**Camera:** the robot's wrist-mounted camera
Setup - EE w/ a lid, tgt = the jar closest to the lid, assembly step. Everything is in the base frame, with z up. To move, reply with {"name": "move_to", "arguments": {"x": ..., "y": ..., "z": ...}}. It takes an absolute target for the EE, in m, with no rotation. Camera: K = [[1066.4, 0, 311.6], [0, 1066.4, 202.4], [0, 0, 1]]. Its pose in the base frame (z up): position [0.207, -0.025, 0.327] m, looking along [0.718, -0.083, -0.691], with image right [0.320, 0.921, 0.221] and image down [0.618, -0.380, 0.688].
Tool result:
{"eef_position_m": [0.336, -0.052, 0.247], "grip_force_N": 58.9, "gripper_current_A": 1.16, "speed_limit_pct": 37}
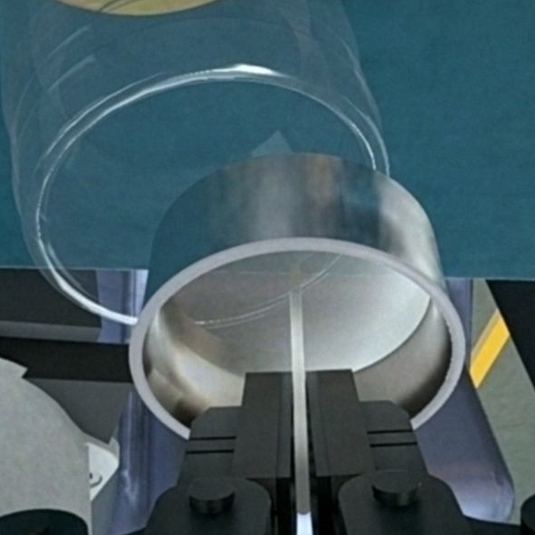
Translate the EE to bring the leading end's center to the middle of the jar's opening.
{"name": "move_to", "arguments": {"x": 0.326, "y": -0.061, "z": 0.239}}
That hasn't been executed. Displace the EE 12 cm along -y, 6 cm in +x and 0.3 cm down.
{"name": "move_to", "arguments": {"x": 0.396, "y": -0.172, "z": 0.244}}
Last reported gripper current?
1.16 A
